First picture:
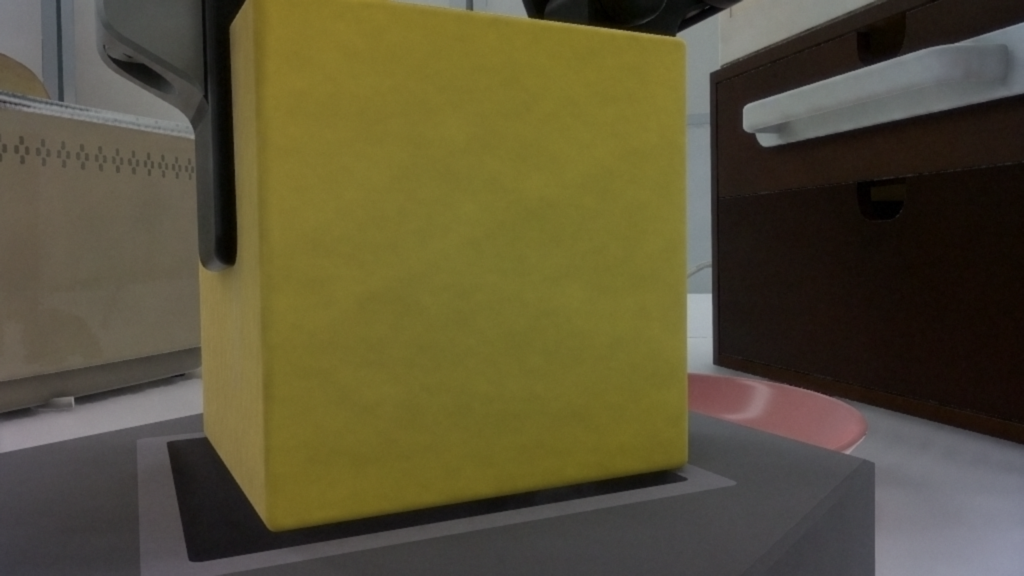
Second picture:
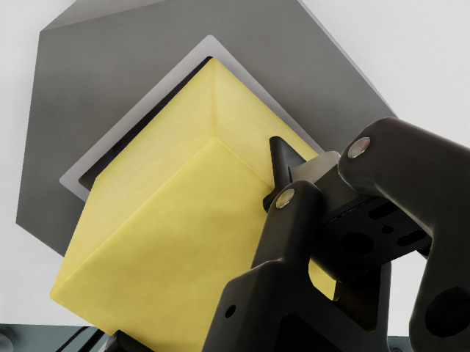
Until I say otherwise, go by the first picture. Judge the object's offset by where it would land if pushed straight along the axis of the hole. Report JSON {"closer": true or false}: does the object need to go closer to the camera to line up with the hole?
{"closer": true}

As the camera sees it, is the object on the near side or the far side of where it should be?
the far side

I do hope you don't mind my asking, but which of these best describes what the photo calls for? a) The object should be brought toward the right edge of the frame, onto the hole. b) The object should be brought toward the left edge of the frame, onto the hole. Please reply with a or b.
b

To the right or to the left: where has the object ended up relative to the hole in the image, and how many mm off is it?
To the right, 4 mm

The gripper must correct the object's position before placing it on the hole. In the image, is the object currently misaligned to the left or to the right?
To the right
